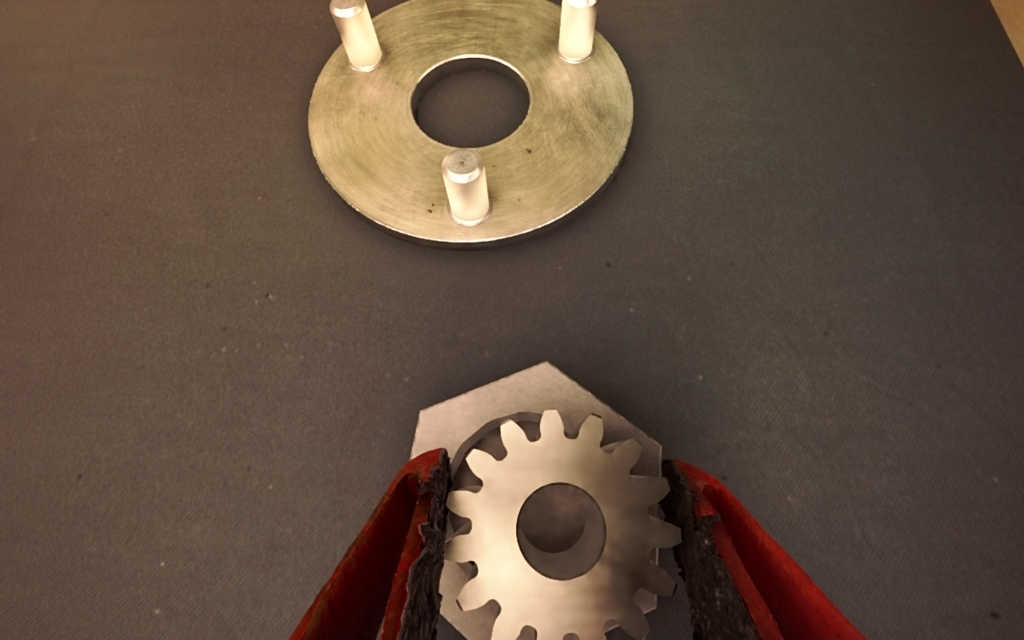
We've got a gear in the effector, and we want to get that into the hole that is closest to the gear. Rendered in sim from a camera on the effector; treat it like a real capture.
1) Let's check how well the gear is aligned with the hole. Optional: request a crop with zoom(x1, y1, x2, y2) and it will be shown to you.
zoom(370, 290, 720, 640)
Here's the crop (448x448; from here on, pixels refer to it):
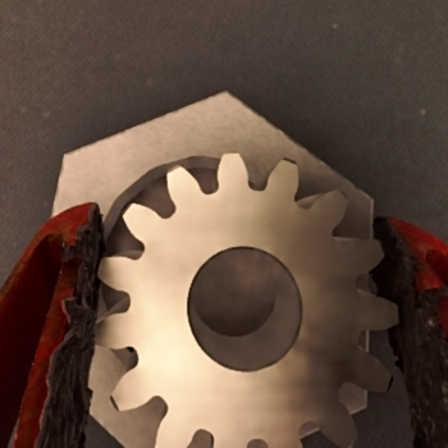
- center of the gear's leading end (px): (233, 289)

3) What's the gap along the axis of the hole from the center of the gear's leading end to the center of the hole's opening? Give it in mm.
Unclear from nearly end-on: roughly 0 to 14 mm. A side view would settle it.

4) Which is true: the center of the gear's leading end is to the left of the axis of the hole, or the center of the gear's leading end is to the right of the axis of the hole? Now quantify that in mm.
right, 4.9 mm
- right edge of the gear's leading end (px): (354, 289)
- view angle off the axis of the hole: 1°
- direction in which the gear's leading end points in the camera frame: [0.02, 0.30, 0.95]

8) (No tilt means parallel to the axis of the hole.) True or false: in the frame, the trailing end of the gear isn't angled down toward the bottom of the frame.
False
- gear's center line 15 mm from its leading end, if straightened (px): (239, 292)

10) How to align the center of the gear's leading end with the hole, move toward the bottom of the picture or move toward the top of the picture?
up
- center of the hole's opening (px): (204, 271)
